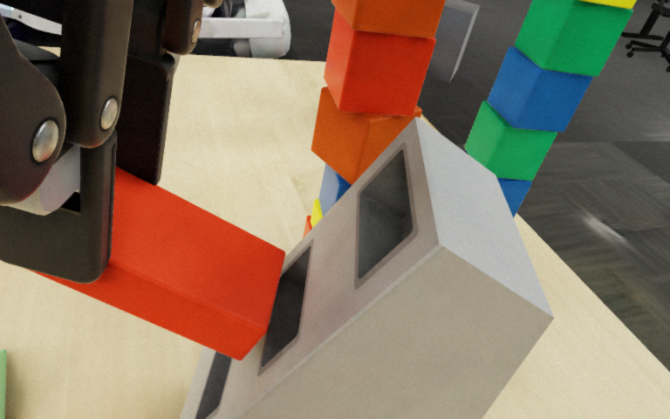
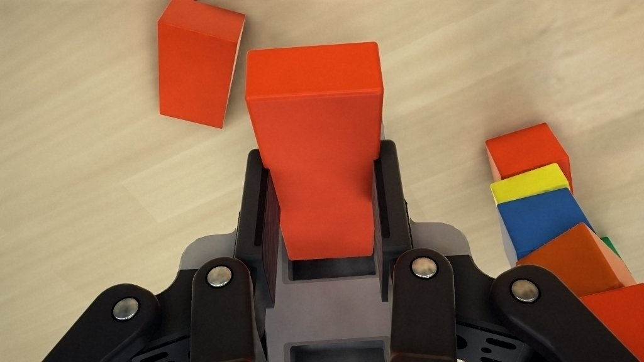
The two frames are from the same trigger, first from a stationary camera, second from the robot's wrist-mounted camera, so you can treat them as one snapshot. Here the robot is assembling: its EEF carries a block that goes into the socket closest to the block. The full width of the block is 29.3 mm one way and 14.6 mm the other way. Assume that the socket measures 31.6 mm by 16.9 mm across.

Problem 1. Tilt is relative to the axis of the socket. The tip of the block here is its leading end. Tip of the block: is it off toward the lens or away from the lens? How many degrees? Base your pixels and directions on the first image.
Toward the lens, 4°

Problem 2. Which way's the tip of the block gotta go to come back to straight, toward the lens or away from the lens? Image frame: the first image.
Away

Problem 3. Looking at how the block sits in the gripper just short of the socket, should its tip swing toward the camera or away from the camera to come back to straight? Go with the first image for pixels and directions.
Its tip should swing 4° away from the camera.

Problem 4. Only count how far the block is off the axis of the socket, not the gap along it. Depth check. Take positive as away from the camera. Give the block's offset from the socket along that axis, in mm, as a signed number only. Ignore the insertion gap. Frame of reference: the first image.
+3.0

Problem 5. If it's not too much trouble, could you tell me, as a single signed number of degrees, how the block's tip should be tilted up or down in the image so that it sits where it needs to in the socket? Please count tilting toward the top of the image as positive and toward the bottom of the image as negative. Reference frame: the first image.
-2°

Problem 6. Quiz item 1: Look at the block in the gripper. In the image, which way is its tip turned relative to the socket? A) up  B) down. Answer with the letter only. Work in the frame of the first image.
A

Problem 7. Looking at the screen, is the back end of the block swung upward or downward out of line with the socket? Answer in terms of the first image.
downward

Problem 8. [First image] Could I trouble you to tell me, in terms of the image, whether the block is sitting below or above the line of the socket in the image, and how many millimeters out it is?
Below, 2.9 mm

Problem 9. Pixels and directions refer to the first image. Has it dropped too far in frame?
Yes

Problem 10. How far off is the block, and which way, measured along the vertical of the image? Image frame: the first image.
2.9 mm toward the bottom
